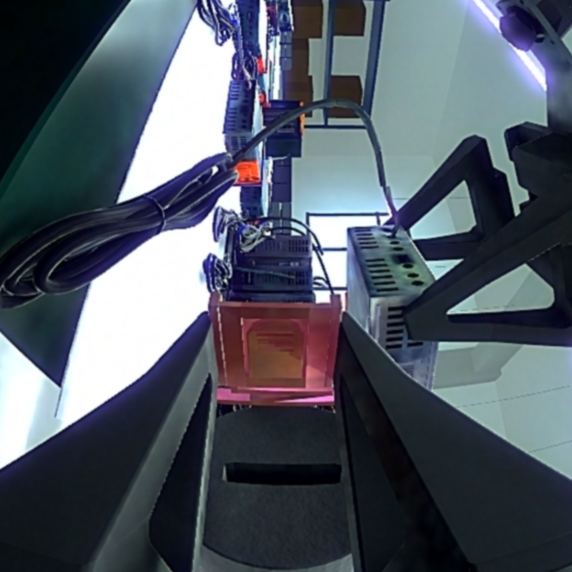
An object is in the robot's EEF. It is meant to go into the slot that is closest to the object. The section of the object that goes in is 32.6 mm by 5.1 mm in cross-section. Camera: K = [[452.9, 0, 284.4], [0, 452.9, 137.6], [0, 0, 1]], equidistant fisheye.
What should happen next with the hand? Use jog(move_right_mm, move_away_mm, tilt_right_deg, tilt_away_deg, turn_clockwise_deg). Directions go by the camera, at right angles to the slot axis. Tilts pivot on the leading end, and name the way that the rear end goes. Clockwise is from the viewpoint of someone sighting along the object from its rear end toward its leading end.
jog(2.0, 0.2, 0, 11, 0)

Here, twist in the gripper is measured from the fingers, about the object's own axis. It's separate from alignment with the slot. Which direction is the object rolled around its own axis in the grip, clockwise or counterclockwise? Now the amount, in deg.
2° clockwise
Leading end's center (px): (276, 400)
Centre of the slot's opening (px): (283, 474)
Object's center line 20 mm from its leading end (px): (275, 350)
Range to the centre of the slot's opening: 15.0 cm
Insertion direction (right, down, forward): [-0.01, 0.99, 0.16]
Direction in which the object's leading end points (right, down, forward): [0.00, 0.94, 0.34]
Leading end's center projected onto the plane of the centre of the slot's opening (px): (276, 474)
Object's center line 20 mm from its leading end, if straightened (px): (276, 340)
